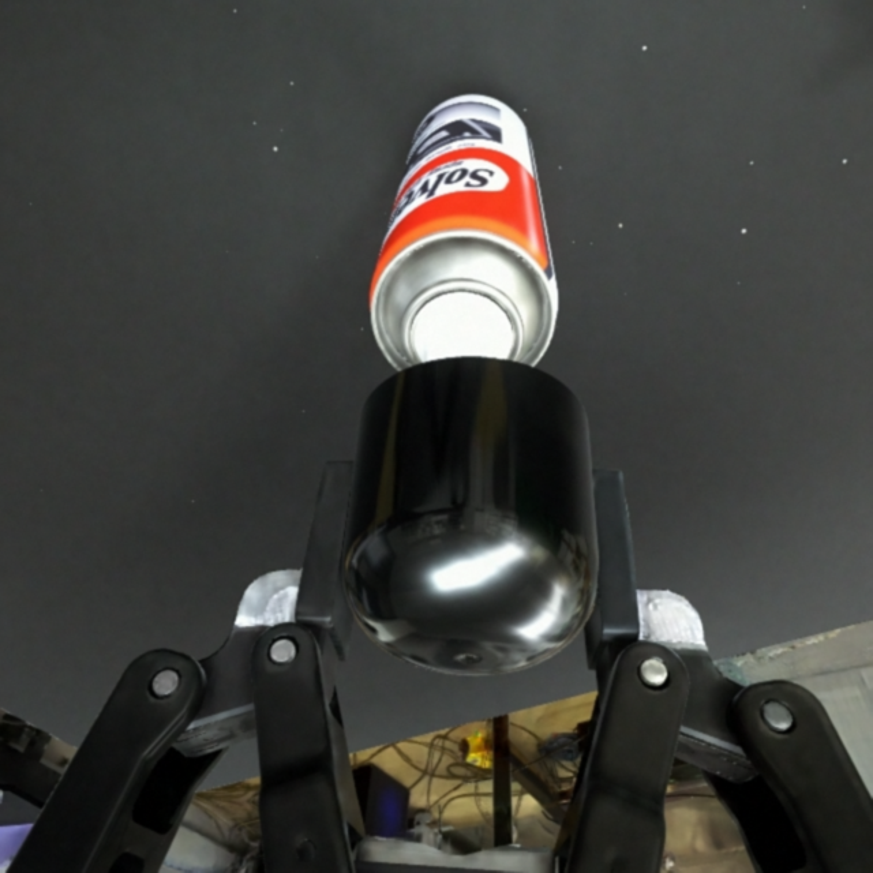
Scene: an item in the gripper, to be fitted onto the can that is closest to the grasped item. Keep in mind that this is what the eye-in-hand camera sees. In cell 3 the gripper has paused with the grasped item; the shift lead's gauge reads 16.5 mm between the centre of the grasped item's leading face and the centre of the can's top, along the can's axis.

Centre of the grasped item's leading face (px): (472, 434)
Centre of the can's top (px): (459, 367)
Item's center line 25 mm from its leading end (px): (470, 528)
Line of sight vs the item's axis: 52.9 degrees
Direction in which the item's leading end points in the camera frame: [0.05, -0.80, 0.60]
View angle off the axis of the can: 33.5 degrees
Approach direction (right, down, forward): [0.06, -0.63, 0.77]
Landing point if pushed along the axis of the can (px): (473, 393)
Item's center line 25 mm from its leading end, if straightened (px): (470, 511)
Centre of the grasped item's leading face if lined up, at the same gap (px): (457, 408)
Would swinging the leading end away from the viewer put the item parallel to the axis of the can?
Yes
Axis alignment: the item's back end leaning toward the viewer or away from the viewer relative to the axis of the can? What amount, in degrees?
Away, 13.7 degrees
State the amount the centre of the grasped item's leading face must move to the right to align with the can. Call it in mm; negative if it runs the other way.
-4
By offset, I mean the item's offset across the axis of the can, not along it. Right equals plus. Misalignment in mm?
4 mm
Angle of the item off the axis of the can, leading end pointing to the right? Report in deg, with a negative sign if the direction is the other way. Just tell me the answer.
-0.7
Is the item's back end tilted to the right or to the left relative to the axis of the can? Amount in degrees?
Right, 0.7 degrees
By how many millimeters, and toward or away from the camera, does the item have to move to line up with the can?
7 mm toward the camera.
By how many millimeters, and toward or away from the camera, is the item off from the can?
7 mm away from the camera.
